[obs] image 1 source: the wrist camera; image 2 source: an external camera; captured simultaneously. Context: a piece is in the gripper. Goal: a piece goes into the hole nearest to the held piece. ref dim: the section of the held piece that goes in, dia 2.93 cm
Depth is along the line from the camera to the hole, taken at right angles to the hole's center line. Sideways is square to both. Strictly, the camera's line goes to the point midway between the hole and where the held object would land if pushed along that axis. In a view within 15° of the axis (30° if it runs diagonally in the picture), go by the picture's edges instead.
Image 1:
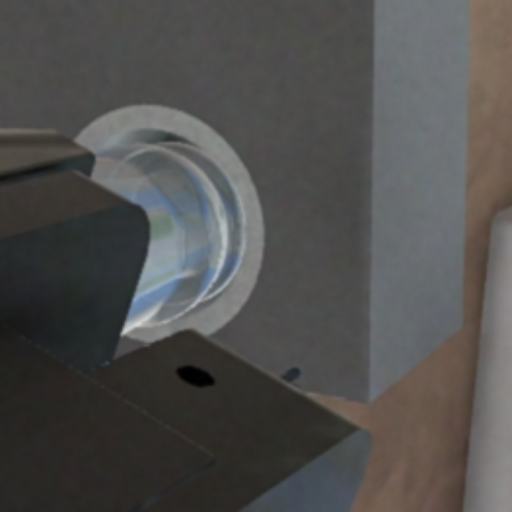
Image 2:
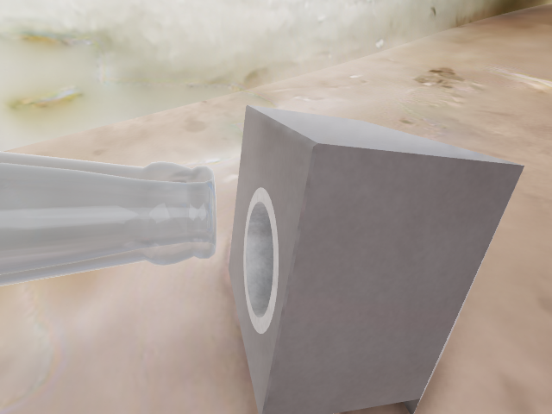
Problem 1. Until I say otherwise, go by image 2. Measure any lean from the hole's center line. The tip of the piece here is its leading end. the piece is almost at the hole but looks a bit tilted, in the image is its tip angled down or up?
its tip is angled up.

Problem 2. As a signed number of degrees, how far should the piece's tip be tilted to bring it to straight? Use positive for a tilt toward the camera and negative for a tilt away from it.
-3°

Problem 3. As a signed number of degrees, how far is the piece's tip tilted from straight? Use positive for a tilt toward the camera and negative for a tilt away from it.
+3°

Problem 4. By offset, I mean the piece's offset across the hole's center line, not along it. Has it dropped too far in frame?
No

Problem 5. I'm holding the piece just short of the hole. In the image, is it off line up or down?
up

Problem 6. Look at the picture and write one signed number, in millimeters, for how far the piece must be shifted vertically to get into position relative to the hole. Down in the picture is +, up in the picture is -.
+14 mm

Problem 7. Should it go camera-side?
No.

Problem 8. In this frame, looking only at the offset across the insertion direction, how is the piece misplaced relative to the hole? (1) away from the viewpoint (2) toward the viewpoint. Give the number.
2
